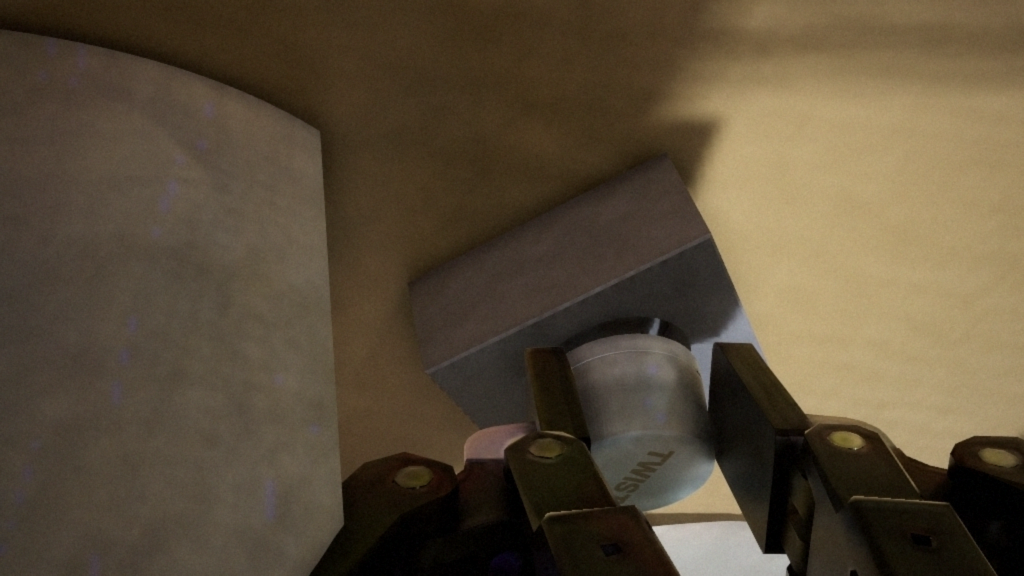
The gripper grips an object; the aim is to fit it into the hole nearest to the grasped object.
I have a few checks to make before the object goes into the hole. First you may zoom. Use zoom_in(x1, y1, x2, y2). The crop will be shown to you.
zoom_in(440, 190, 760, 510)
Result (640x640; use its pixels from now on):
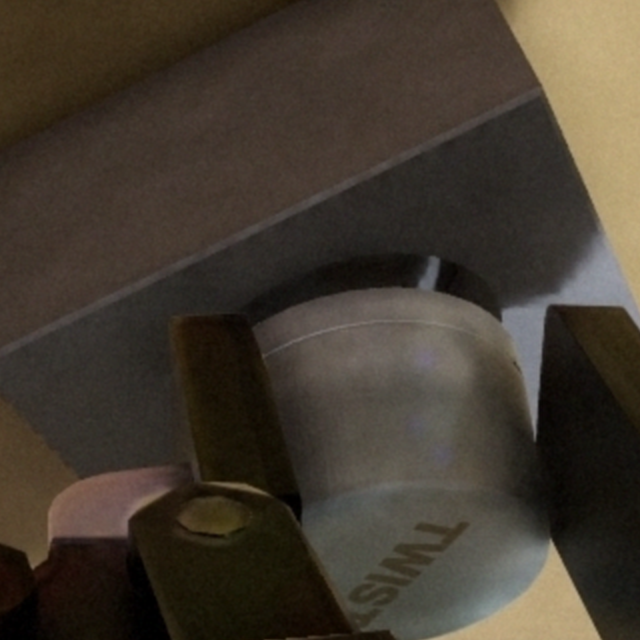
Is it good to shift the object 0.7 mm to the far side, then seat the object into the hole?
Not yet. Tilt the object's back end 8° right, pivoting on its leading end. Then make that move, and slide it straight in.
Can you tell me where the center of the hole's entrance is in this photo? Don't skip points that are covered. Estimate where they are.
[347, 363]
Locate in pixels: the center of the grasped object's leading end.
[360, 387]
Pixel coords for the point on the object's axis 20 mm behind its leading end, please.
[394, 557]
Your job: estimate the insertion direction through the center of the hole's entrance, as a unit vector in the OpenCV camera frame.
[-0.21, -0.69, 0.69]
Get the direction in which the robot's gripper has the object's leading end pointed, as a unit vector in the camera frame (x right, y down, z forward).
[-0.08, -0.73, 0.68]
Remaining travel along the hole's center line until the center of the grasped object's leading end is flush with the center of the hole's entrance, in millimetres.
4.0 mm
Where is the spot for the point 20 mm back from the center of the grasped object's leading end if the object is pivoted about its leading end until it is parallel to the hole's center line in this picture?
[421, 550]
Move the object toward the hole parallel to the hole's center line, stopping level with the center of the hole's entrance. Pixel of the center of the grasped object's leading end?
[348, 357]
